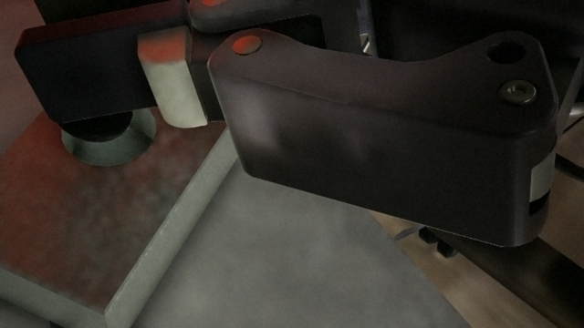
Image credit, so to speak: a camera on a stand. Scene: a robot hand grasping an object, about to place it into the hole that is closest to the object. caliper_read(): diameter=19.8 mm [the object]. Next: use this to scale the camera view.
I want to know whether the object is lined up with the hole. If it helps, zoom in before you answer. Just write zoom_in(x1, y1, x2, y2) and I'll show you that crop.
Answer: zoom_in(0, 20, 250, 270)
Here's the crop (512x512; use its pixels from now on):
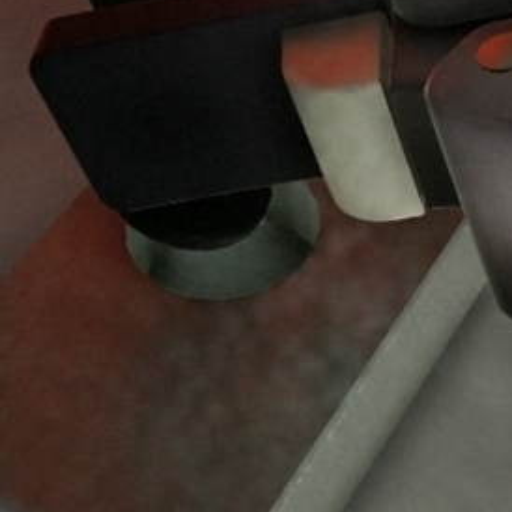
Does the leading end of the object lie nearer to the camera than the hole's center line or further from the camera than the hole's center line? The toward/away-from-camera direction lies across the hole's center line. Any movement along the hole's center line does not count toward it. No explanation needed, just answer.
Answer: Further
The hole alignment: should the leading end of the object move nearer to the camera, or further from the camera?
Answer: Nearer
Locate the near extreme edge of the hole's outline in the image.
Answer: (239, 298)
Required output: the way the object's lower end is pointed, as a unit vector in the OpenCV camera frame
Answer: [-0.39, 0.61, 0.69]
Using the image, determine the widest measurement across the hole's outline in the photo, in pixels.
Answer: 194
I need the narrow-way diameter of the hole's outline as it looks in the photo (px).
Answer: 143
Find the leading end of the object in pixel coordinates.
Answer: (186, 191)
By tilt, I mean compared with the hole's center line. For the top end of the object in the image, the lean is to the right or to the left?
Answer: right
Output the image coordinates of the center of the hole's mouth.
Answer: (223, 224)
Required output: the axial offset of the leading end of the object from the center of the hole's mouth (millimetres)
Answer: 3.8
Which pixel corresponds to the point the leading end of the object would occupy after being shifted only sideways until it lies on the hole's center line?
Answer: (220, 204)
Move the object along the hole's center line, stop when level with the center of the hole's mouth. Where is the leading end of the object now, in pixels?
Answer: (190, 211)
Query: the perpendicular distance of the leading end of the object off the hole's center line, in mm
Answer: 4.7
